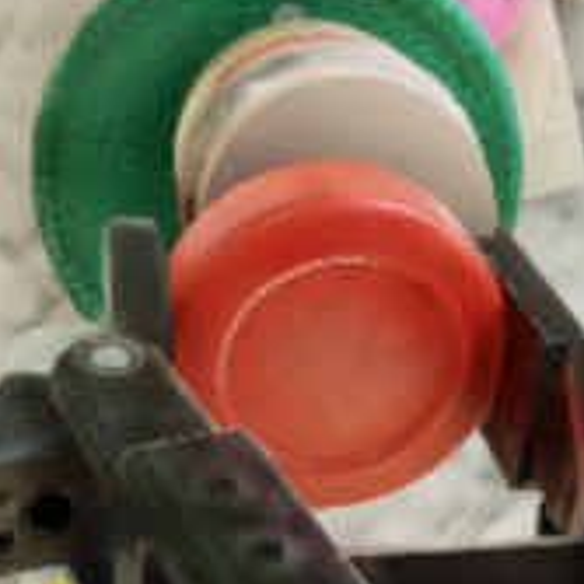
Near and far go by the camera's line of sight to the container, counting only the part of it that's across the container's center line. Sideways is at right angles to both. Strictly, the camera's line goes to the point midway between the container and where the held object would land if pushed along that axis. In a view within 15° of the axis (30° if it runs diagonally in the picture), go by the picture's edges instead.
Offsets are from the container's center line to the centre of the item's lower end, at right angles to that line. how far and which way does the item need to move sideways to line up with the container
9 mm right

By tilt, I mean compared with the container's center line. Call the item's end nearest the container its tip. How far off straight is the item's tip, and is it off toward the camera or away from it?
9°, toward the camera

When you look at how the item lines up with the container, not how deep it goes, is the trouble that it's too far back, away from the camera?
Yes
